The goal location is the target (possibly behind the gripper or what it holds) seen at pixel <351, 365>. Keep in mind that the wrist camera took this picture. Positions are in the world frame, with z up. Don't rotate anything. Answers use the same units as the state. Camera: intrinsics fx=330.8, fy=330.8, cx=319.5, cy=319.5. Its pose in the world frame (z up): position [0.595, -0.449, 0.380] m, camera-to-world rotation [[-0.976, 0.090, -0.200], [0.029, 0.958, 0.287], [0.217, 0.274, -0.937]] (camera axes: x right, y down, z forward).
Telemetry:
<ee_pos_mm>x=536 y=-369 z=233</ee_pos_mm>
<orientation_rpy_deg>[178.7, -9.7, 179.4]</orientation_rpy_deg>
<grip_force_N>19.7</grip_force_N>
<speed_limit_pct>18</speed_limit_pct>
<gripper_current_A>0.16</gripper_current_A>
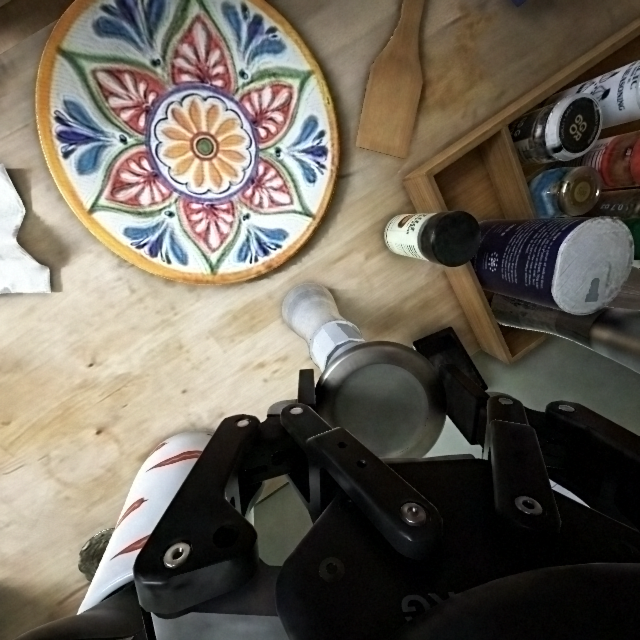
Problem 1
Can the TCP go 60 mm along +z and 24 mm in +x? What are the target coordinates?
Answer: x=560 y=-369 z=293

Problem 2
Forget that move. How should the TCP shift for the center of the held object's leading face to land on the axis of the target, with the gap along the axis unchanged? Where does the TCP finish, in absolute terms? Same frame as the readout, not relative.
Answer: x=535 y=-367 z=233
